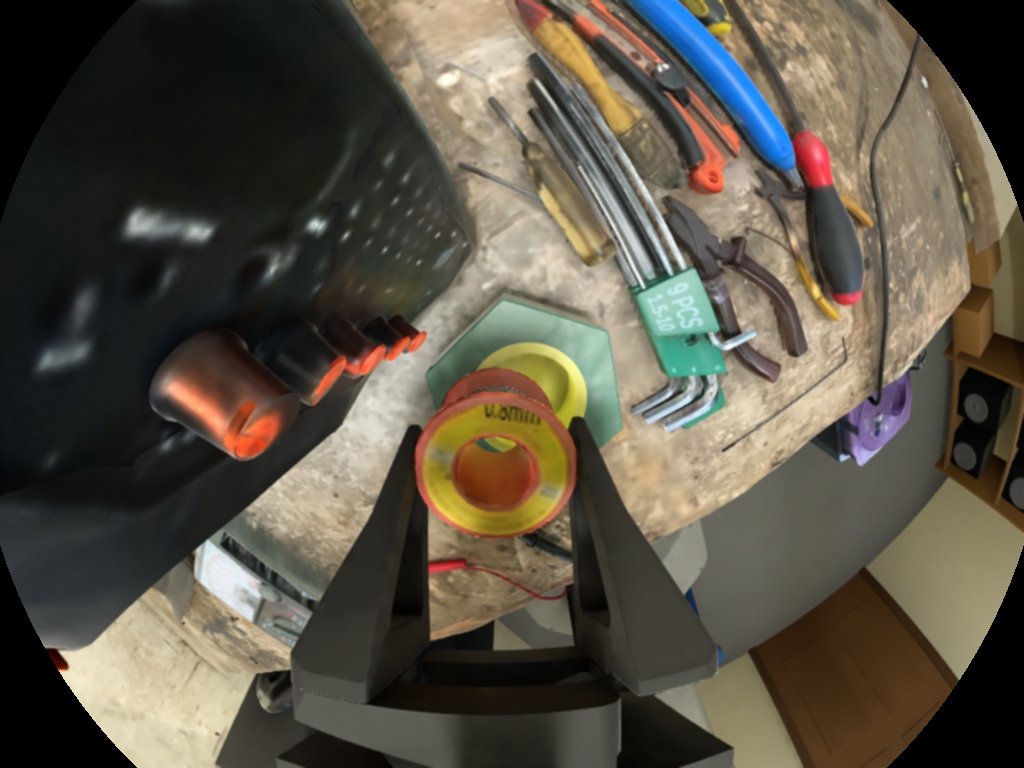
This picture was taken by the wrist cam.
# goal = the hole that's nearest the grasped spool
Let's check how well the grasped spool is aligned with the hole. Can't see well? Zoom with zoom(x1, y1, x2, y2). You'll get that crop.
zoom(330, 280, 620, 570)
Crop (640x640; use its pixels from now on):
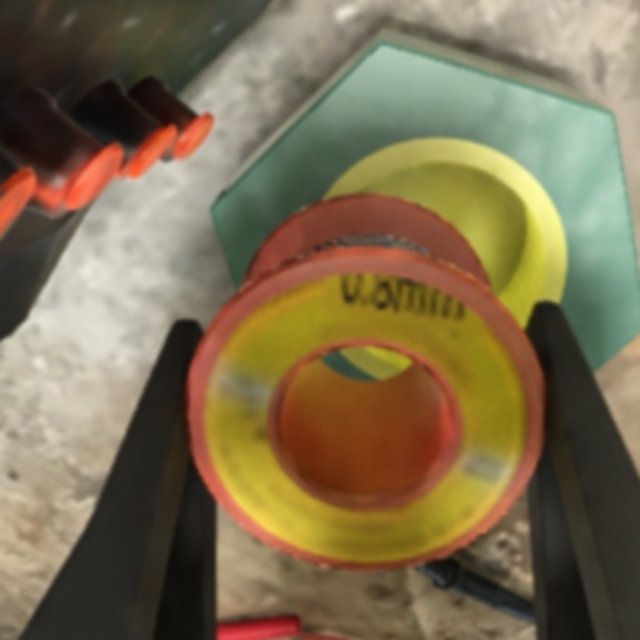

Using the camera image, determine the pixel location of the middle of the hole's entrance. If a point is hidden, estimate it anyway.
(437, 272)

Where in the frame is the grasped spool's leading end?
(367, 322)

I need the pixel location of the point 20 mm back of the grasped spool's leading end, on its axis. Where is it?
(364, 362)

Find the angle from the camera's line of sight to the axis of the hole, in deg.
21°

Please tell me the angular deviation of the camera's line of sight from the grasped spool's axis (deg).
18°

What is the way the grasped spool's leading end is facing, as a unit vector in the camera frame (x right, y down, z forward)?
[-0.02, -0.20, 0.98]

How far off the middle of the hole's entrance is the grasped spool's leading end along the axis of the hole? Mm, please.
29.0 mm

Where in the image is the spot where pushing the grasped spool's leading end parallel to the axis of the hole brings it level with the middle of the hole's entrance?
(371, 266)

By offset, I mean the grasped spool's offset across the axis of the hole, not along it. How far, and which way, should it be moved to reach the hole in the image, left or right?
13.8 mm right

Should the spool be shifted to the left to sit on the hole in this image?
No

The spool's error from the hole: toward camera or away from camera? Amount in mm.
Toward camera, 1.8 mm.

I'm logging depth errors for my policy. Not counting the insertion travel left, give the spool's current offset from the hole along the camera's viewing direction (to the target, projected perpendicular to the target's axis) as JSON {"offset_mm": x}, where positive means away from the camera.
{"offset_mm": -1.8}

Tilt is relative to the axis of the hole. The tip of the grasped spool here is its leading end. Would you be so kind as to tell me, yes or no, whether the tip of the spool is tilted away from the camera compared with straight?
Yes
